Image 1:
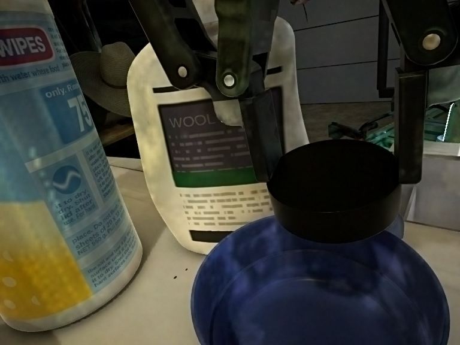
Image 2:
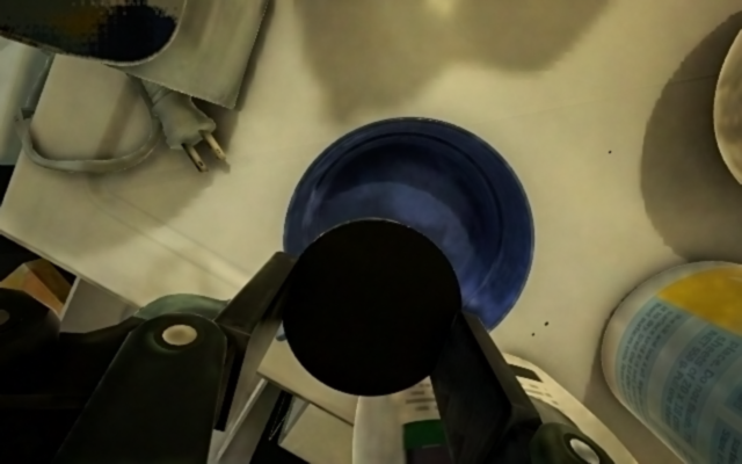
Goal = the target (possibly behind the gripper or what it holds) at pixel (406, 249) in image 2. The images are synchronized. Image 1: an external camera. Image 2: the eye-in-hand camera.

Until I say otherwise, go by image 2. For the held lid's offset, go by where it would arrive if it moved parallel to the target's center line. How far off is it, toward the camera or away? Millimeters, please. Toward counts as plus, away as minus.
-3.7 mm
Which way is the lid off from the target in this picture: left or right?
left
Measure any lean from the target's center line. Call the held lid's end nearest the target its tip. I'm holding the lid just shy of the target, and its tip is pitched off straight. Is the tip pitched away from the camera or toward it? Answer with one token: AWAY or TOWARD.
AWAY
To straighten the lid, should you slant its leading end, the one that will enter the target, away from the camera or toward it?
toward
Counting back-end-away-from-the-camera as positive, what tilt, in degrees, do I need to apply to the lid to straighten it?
6.2 degrees
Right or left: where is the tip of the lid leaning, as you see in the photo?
left
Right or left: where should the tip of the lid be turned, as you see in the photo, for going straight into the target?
right
